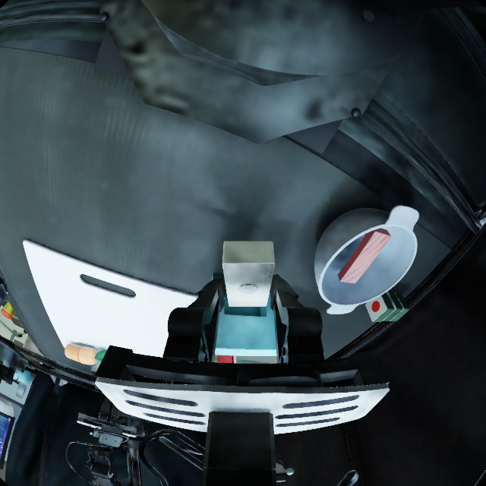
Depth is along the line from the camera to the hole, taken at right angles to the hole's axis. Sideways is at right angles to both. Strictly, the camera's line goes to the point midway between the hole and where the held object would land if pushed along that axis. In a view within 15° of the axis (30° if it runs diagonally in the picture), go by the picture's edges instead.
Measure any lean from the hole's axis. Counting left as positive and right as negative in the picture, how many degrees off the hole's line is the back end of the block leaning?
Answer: 11°
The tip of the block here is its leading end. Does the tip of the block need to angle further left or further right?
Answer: Further left
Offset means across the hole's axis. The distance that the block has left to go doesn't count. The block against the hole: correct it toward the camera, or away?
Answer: toward the camera
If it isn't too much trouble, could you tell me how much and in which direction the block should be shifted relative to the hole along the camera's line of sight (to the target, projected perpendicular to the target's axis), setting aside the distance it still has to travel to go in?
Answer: 3.3 mm toward the camera
